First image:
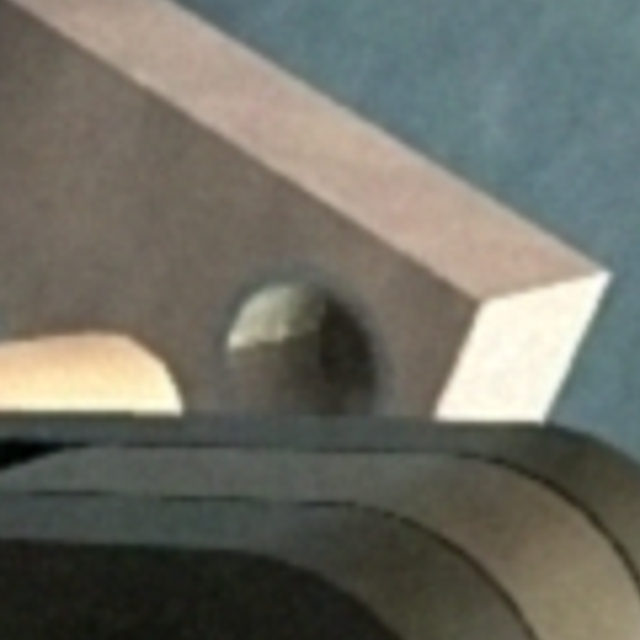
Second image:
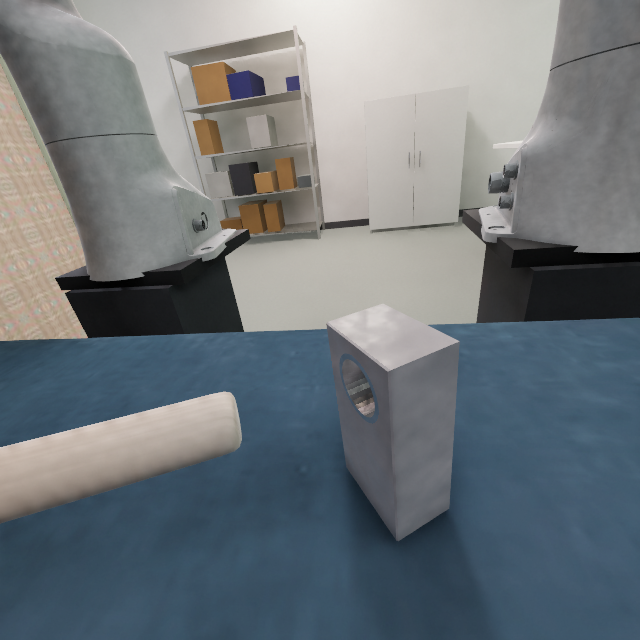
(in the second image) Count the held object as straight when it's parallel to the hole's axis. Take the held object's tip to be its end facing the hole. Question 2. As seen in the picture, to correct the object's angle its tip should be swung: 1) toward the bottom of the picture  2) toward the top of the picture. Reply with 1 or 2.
2
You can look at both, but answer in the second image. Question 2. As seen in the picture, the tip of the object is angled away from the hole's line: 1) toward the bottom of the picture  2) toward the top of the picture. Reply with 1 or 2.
1
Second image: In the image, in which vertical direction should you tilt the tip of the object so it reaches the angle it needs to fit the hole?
Up
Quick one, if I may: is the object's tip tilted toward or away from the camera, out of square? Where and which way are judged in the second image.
Toward
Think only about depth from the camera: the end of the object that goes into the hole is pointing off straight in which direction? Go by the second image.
Toward the camera
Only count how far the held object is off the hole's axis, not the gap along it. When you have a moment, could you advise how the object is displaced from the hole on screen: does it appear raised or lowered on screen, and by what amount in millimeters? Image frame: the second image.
Raised, 4.5 mm
